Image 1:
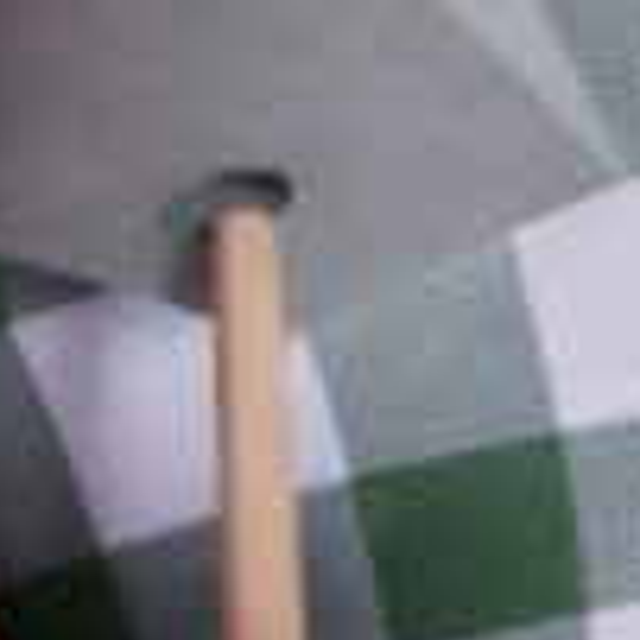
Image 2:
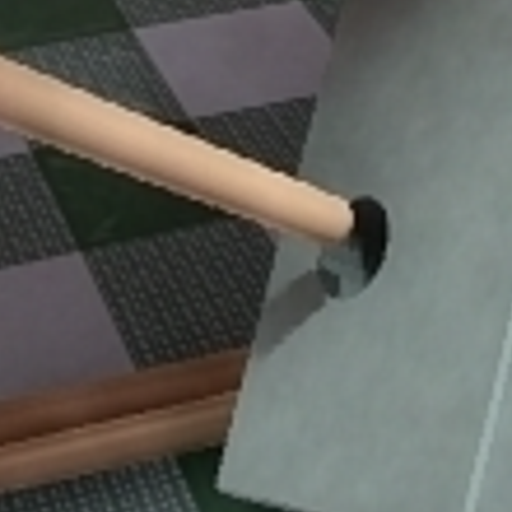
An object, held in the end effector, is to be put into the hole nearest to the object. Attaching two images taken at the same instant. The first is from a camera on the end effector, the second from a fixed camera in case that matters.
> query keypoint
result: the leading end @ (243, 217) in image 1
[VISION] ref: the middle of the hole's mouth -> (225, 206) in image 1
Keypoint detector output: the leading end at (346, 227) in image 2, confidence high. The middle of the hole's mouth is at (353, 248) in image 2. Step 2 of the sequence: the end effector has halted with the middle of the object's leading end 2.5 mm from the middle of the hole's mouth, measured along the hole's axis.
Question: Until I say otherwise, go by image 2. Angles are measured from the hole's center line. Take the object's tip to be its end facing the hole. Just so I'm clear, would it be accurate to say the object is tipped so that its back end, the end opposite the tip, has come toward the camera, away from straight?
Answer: No
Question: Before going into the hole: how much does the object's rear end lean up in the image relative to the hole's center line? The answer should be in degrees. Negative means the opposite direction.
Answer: 0
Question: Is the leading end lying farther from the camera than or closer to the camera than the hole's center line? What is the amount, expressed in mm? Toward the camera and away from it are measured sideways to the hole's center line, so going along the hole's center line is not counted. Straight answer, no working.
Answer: 1 mm closer
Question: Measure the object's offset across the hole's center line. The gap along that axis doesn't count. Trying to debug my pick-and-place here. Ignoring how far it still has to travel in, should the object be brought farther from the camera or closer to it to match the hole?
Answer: Farther
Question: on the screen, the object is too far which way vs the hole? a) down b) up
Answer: b
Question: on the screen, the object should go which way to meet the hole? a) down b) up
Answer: a
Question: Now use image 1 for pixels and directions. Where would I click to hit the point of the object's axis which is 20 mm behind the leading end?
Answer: (255, 475)
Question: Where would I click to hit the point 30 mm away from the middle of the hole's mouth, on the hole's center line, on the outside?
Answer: (352, 569)
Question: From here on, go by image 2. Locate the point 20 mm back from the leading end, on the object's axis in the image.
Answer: (137, 145)
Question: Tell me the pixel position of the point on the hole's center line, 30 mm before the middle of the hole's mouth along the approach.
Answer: (65, 138)
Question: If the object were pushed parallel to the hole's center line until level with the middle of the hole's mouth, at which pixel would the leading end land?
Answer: (367, 236)
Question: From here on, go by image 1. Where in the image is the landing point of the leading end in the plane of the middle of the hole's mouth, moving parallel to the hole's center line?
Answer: (233, 191)
